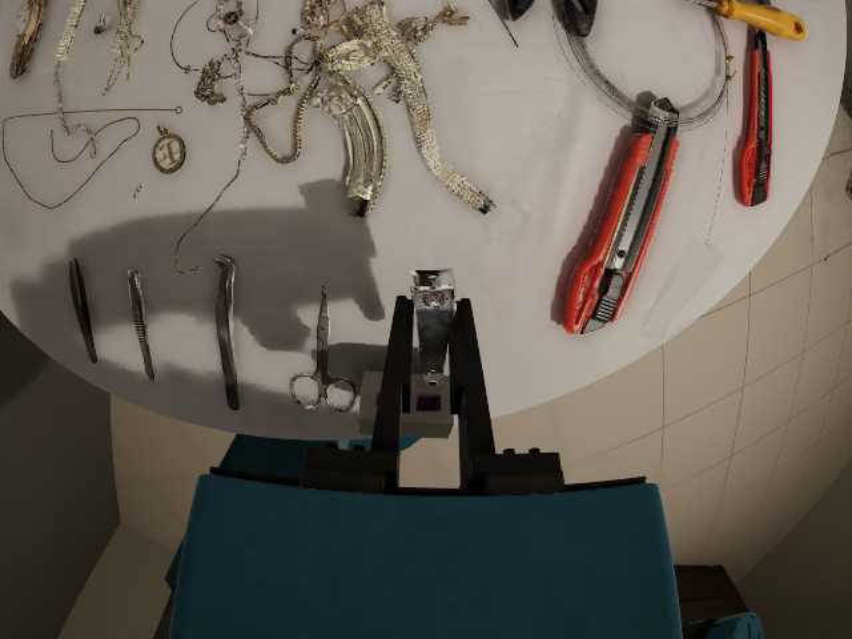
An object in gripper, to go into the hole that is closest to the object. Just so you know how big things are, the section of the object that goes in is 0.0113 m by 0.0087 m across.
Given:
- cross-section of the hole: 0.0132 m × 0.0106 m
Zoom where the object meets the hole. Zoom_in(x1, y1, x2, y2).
zoom_in(350, 320, 490, 460)
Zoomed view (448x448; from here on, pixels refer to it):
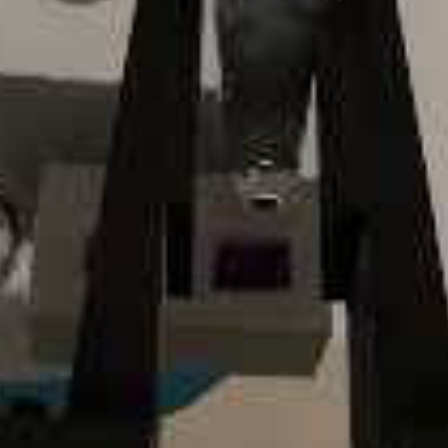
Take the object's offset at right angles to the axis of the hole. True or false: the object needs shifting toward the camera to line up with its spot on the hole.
True
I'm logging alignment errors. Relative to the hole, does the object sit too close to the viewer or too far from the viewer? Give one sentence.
It sits too far from the viewer.
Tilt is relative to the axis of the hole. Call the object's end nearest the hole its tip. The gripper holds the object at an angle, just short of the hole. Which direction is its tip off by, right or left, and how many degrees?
Right, 6 degrees
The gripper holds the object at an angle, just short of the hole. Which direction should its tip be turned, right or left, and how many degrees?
Left, 6 degrees
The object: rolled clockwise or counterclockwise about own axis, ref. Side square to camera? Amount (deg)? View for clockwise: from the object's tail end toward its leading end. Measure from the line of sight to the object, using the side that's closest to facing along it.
Clockwise, 1°
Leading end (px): (265, 197)
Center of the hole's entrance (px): (252, 264)
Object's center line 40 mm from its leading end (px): (269, 47)
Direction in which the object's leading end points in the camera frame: [0.00, 0.64, 0.77]
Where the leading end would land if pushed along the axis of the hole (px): (253, 249)
